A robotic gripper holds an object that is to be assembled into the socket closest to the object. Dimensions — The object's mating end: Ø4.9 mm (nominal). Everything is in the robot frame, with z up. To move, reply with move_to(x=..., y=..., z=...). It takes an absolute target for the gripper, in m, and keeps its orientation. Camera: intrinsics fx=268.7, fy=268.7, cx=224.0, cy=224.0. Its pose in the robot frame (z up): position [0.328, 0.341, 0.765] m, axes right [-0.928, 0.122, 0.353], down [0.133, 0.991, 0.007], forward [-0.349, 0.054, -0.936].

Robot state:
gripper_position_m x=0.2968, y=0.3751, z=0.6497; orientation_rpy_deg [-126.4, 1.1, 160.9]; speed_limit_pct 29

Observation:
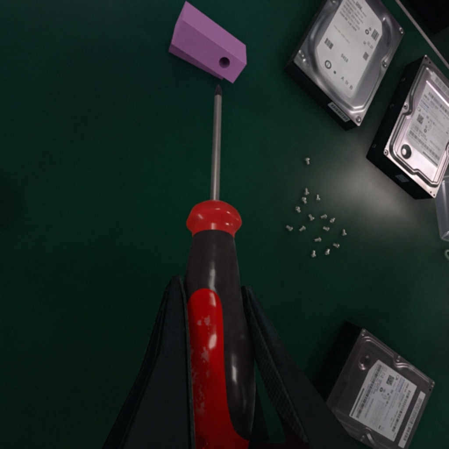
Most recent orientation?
[-126.4, 1.1, 160.9]
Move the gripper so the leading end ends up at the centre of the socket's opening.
move_to(x=0.2846, y=0.3520, z=0.6374)
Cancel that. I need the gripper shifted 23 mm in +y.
move_to(x=0.2968, y=0.3981, z=0.6497)
